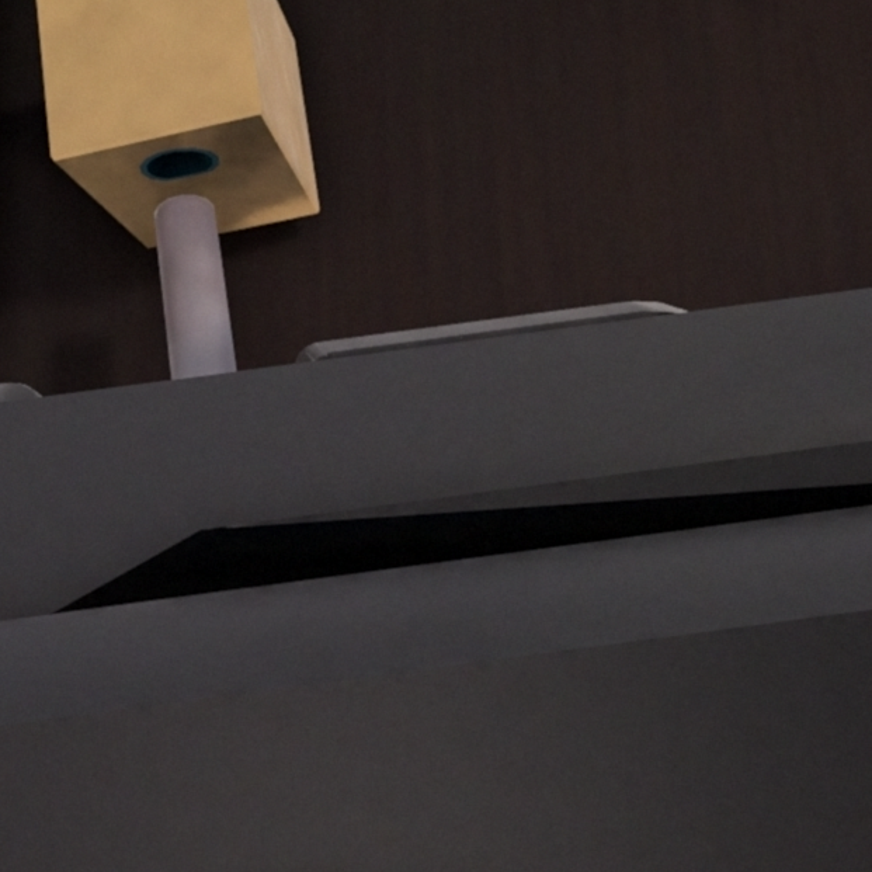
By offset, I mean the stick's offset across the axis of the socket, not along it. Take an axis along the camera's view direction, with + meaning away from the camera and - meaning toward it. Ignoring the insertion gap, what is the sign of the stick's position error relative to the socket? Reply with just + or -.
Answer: -

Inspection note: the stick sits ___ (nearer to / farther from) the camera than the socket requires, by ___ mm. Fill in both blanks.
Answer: Nearer to, 2 mm

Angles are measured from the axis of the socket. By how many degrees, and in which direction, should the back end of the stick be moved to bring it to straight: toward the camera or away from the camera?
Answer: 14.4°, away from the camera

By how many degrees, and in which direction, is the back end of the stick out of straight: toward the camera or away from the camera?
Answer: 14.4°, toward the camera

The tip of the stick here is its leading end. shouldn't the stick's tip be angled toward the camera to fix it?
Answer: yes
